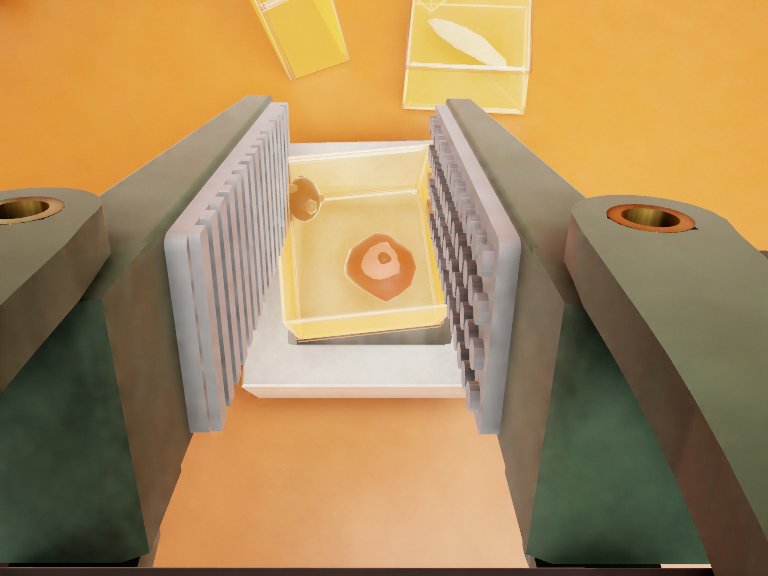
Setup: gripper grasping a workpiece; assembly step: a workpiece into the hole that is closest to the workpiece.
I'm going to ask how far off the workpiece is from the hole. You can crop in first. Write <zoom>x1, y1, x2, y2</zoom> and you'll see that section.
<zoom>230, 90, 570, 430</zoom>
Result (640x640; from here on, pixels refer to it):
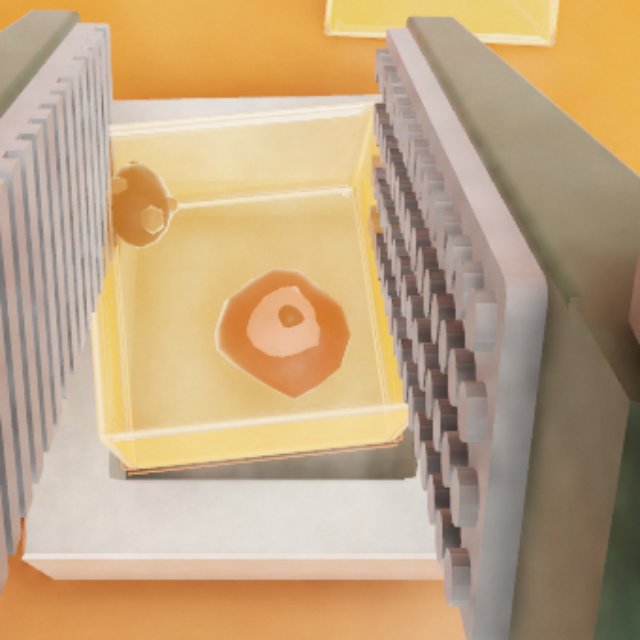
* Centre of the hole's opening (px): (264, 323)
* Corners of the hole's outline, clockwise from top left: (124, 181), (410, 176), (418, 479), (107, 480)
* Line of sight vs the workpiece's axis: 21.4 deg
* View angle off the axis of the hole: 20.5 deg
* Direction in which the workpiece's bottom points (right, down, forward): [-0.02, 0.33, 0.94]
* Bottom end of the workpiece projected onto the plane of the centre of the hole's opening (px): (249, 331)
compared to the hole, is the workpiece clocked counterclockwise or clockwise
counterclockwise
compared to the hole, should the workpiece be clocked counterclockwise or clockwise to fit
clockwise
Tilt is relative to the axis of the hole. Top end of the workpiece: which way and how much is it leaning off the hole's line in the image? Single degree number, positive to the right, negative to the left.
4.5°
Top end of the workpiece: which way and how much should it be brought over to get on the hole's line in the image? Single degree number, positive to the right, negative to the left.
-4.5°
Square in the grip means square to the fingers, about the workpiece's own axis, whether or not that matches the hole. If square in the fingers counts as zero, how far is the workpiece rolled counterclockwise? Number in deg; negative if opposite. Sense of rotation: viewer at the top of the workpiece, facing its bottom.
6.8
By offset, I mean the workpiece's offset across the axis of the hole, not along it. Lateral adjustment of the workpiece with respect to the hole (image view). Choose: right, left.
Right
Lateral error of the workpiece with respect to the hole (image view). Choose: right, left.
Left
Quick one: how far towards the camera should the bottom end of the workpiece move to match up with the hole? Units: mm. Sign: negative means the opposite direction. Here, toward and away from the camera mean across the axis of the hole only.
-0.5
